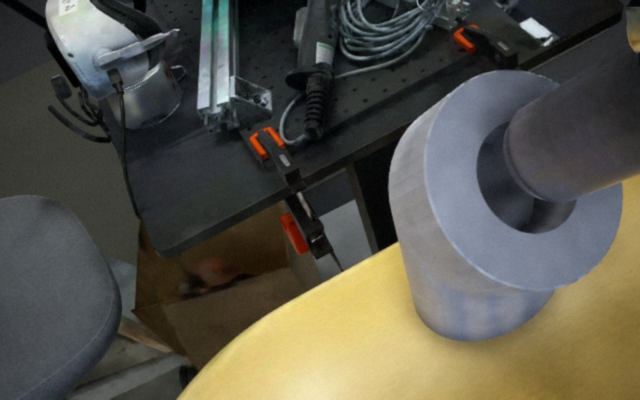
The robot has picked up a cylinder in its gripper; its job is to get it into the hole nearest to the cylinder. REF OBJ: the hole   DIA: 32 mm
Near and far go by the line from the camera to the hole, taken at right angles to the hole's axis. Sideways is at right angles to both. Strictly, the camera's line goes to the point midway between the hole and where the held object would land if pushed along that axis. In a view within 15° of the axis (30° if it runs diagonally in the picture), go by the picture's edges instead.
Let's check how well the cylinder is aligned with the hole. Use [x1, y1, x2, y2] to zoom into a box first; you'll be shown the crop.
[330, 10, 640, 320]
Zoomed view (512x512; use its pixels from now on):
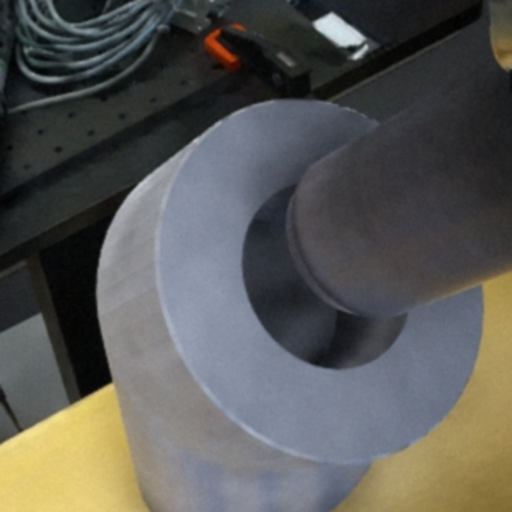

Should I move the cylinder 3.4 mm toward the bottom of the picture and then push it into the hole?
No. Tilt the cylinder's tail end 9° to the near side, pivoting on its leading end. Then make that move, and push it straight in.
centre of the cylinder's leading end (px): (344, 244)
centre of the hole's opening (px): (328, 273)
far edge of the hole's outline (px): (400, 242)
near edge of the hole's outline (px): (251, 307)
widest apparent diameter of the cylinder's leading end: 154 px
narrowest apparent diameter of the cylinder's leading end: 108 px
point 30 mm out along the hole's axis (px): (454, 221)
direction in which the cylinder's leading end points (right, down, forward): [-0.41, 0.28, 0.87]
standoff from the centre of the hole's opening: 5.0 mm
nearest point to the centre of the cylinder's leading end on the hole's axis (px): (346, 266)
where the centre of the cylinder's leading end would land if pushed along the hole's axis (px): (326, 252)
